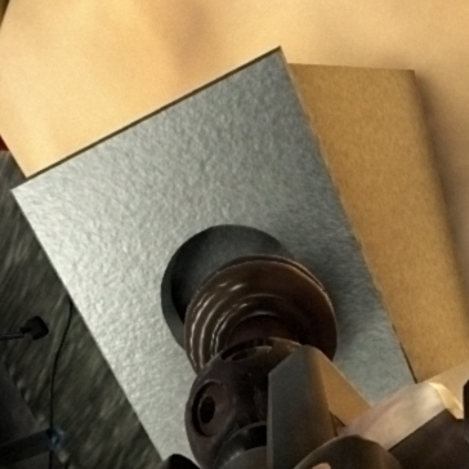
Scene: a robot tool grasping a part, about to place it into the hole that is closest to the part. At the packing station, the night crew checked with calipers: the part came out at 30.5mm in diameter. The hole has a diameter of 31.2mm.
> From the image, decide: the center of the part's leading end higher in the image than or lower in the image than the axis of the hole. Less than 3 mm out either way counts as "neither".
Lower

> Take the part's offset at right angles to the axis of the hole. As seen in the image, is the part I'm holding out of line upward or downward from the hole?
downward

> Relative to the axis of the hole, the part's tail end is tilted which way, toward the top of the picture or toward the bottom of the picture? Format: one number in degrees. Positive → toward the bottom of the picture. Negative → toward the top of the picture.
7

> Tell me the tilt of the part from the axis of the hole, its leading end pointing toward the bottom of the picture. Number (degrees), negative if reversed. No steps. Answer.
-7
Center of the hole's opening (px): (234, 300)
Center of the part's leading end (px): (260, 325)
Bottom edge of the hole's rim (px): (236, 372)

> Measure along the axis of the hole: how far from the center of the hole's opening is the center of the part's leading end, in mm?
Can't tell exactly from nearly end-on: probably 3 to 21 mm. A side view would help.
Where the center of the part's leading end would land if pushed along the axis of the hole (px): (261, 318)
